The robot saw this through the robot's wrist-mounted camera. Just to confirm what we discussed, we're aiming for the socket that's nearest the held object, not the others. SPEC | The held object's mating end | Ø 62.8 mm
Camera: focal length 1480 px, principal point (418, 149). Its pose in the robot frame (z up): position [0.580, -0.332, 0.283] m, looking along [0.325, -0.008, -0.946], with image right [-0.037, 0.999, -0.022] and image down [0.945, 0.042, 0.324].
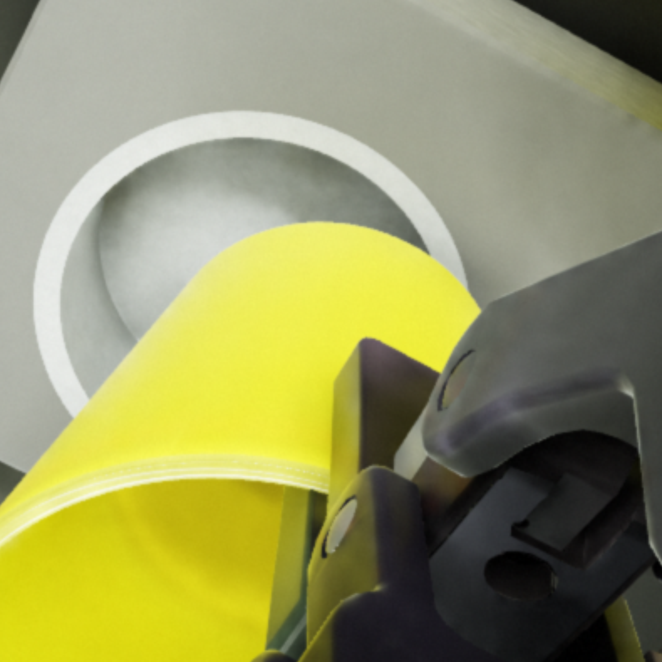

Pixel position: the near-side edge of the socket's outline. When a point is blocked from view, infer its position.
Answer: (290, 142)
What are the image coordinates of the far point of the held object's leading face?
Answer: (298, 502)
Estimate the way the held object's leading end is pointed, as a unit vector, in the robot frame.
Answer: [-0.07, 0.04, -1.00]
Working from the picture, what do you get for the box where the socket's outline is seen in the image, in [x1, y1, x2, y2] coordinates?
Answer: [60, 137, 444, 488]
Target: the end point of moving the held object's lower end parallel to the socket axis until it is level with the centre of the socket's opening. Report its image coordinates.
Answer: (332, 358)
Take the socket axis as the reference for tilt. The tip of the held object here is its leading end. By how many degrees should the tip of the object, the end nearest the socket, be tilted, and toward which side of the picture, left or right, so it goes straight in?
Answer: 2° to the left
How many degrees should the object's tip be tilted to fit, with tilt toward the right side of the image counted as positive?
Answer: -2°
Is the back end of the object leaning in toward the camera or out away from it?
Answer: away
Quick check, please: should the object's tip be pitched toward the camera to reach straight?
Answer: No
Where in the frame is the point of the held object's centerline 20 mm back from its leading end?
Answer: (315, 437)
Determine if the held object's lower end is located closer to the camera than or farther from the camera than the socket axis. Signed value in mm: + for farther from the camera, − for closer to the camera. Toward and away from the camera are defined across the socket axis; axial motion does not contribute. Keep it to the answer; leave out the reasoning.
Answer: 3.6
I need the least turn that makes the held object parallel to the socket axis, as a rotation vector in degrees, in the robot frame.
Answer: [-2, -4, 0]
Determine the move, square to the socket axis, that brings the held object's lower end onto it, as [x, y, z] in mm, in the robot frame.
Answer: [-6.3, -13.5, 0.0]
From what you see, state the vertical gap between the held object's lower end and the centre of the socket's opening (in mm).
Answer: 3.9
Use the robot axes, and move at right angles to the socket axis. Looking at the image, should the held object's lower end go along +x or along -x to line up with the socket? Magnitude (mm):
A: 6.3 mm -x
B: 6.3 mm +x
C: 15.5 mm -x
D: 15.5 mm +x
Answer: A
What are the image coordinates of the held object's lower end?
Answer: (331, 369)
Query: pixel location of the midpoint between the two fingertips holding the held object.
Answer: (407, 444)
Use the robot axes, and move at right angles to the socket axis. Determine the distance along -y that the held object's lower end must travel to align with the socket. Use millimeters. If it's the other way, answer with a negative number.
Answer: 13.5
